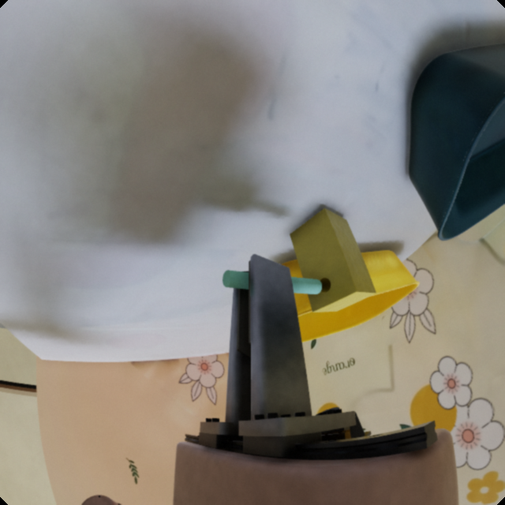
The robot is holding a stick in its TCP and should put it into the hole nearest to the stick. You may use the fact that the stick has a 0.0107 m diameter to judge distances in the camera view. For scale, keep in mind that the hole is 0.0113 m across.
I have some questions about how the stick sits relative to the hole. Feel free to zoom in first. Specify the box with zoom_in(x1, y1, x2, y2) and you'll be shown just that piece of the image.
zoom_in(260, 250, 360, 350)
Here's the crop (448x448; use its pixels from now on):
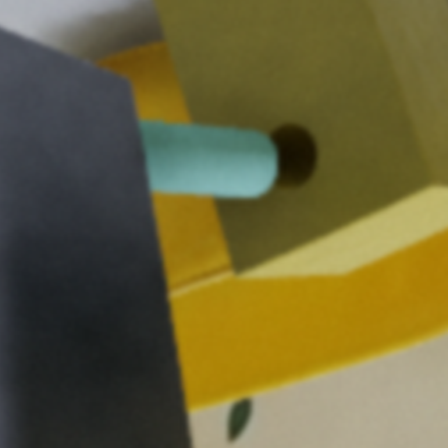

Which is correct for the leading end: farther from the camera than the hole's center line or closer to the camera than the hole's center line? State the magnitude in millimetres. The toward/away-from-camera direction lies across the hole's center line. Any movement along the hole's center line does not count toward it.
2.0 mm closer

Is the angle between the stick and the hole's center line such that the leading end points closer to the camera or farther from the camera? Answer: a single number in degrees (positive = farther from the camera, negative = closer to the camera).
-4

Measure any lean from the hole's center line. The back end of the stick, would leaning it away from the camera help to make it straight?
No

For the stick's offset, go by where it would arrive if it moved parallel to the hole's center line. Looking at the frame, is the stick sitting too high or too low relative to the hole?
Too low

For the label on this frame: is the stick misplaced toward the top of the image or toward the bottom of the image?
Bottom
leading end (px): [252, 164]
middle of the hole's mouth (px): [289, 156]
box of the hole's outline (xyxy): [262, 123, 317, 189]
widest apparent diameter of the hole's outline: 67 px
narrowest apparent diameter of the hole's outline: 54 px
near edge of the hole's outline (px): [316, 159]
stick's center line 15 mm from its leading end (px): [189, 159]
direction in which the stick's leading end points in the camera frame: [0.82, 0.15, 0.56]
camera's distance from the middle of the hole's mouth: 18.8 cm
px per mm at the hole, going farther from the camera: 4.8
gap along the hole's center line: 13.0 mm
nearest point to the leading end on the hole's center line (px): [244, 151]
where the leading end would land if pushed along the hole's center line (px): [297, 168]
